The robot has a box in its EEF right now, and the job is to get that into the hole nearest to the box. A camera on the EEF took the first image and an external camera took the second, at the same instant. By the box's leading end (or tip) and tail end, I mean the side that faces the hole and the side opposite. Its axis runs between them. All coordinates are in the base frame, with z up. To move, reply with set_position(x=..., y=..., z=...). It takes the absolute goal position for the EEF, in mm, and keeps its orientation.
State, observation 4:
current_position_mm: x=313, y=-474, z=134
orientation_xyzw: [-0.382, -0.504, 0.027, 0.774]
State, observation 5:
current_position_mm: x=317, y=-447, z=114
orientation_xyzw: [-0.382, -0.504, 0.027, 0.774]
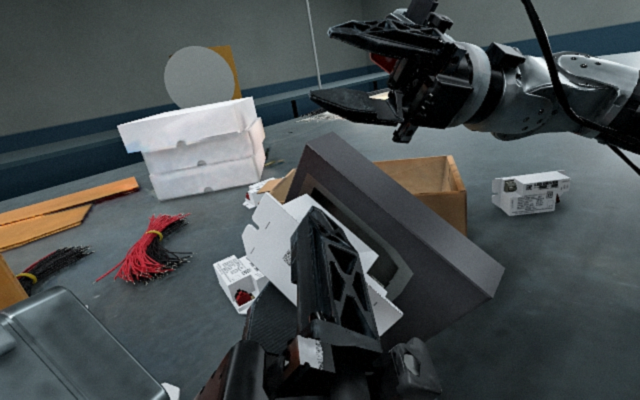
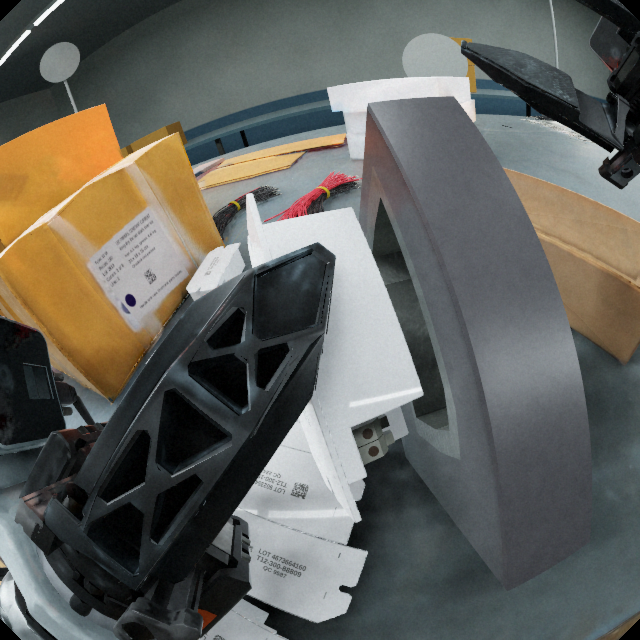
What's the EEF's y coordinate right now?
-447 mm
